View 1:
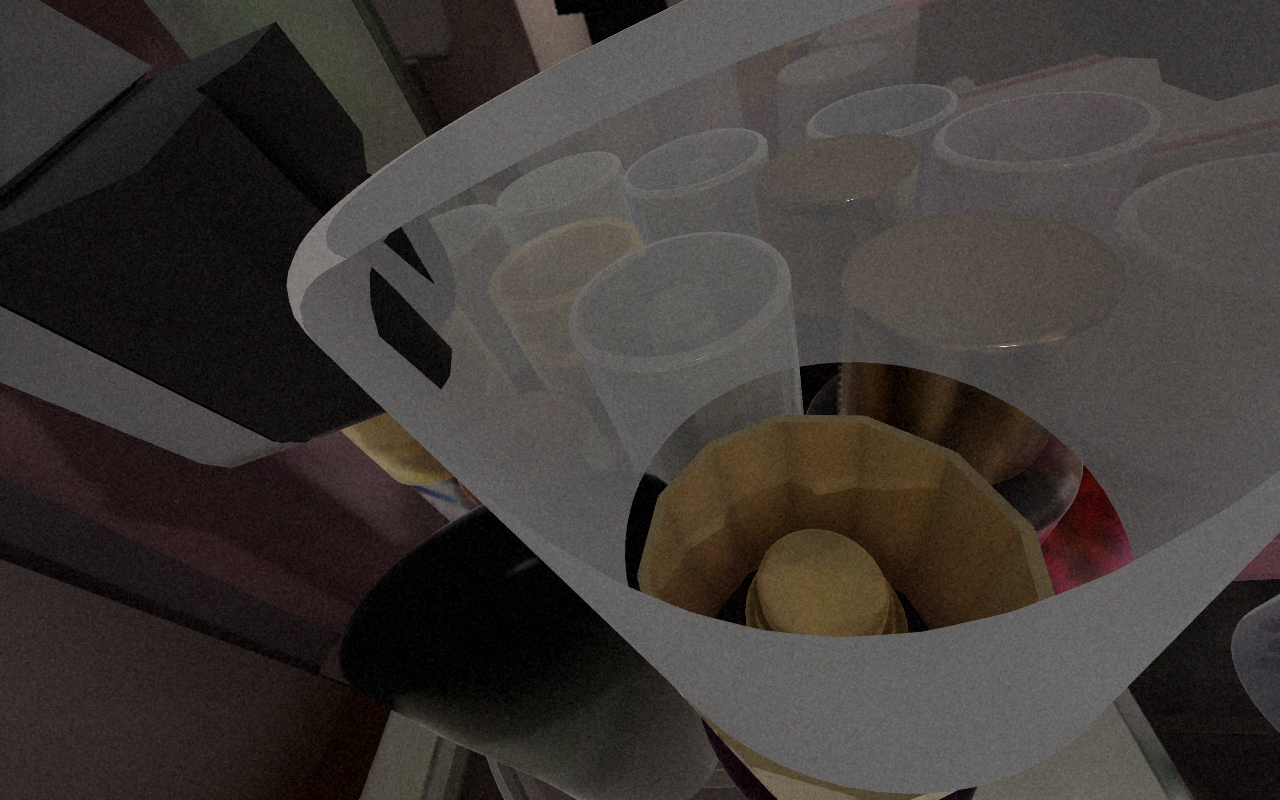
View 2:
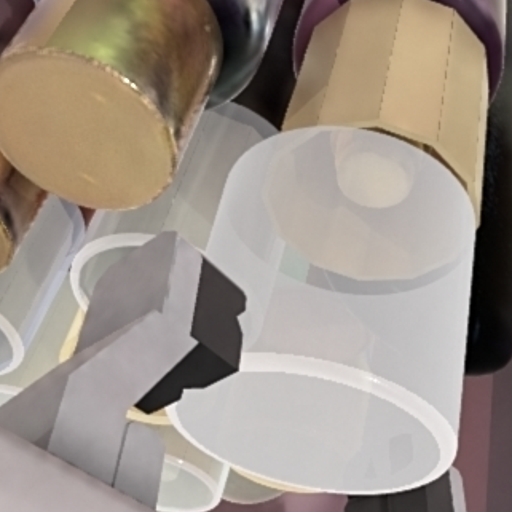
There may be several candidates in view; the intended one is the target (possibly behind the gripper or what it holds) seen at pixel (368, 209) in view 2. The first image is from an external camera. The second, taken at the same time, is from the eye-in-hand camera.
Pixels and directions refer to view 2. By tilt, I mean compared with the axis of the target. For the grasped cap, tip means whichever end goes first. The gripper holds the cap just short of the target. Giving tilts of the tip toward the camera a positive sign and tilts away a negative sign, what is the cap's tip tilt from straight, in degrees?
+5°
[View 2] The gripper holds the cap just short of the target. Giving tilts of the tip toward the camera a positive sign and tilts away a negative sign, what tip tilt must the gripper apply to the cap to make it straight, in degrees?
-5°
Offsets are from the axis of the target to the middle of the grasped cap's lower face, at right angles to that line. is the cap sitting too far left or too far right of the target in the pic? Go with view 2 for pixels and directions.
too far left
